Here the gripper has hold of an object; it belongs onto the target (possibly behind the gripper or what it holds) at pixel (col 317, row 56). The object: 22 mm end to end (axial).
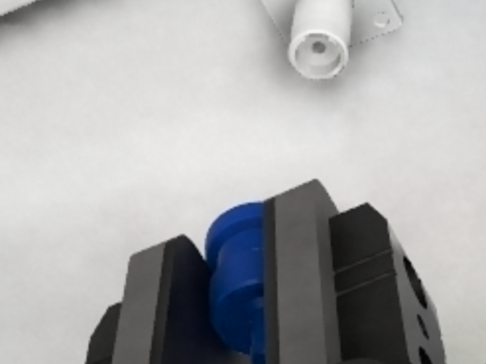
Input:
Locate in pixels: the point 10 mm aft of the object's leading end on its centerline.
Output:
(262, 294)
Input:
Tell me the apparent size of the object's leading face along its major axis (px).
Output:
110
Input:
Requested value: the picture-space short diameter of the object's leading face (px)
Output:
83
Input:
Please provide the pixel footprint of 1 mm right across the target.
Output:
7.3
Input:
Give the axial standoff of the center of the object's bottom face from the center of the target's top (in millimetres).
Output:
26.0
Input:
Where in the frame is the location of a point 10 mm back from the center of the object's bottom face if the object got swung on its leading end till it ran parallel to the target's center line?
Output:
(250, 294)
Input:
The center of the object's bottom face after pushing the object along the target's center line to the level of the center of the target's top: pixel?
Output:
(279, 124)
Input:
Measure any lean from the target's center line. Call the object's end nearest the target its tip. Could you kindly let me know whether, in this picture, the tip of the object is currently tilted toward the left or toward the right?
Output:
The tip is tilted toward the left.
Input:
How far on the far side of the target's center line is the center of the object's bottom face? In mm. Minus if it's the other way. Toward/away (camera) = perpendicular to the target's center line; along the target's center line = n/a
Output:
12.5
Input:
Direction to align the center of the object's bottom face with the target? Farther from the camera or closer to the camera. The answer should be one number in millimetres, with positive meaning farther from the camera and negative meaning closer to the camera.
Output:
-12.5
